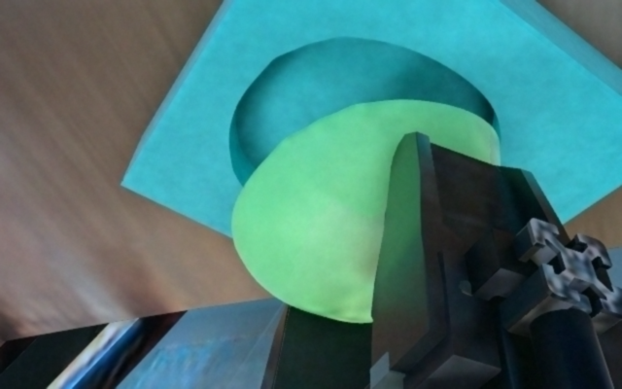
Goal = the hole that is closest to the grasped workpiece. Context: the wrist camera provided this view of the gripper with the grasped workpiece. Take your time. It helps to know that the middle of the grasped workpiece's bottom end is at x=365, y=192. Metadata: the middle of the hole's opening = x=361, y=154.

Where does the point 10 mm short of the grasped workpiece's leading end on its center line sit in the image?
x=380, y=226

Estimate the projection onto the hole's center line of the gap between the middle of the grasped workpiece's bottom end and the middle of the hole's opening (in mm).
14.3

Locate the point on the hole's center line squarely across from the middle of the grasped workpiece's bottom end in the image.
x=361, y=193

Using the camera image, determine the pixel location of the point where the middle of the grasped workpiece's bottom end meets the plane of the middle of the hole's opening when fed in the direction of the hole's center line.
x=364, y=154

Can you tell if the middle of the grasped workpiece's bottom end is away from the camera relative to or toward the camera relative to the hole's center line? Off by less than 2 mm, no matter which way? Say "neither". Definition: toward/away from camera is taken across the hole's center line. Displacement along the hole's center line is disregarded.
neither

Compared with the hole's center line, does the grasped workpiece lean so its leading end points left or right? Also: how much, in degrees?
20° left

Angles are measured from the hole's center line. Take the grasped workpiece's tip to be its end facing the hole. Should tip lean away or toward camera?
away

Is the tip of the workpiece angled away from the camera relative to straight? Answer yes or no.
no

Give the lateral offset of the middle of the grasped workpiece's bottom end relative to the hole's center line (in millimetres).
0.9
